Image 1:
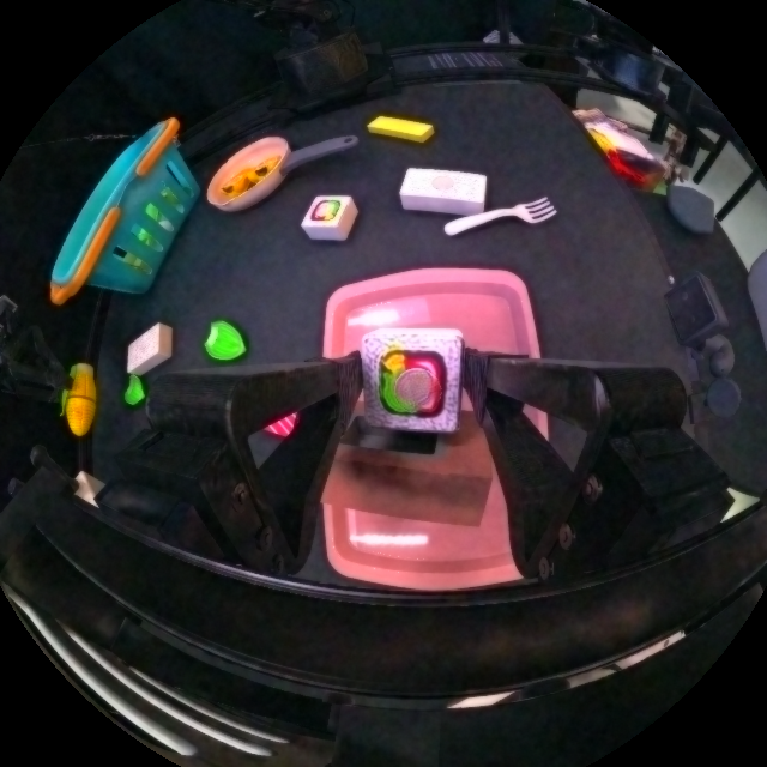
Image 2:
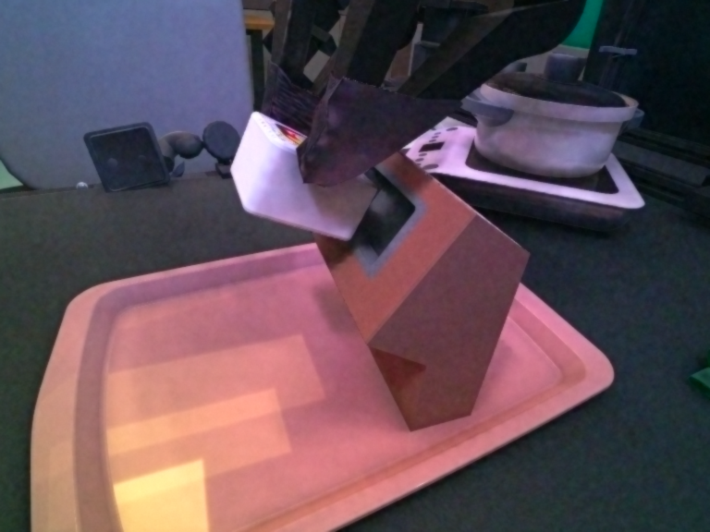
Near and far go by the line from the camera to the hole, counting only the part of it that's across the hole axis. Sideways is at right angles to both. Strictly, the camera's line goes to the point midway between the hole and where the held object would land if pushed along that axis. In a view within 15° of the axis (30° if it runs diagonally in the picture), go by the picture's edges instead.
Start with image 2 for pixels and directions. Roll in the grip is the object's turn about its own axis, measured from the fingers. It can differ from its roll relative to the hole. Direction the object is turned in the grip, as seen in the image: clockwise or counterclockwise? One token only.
clockwise

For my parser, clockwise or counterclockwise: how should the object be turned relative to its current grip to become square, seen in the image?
counterclockwise

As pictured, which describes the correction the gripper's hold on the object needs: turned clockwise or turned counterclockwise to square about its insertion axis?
It needs to be turned counterclockwise.

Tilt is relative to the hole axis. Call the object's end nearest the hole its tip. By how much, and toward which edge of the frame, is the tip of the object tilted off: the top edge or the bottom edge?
8° toward the top edge

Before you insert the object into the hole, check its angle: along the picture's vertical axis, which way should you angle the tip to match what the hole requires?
Down

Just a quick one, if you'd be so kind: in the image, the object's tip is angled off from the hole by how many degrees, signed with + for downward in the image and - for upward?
-8°

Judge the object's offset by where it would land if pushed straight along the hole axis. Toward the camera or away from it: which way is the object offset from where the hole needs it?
Away

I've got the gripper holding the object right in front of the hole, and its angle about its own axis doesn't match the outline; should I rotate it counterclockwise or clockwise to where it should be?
Rotate it 2° clockwise.

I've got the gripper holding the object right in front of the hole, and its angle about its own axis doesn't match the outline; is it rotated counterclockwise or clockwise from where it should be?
It's rotated 2° counterclockwise from where it should be.

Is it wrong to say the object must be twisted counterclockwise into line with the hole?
Yes
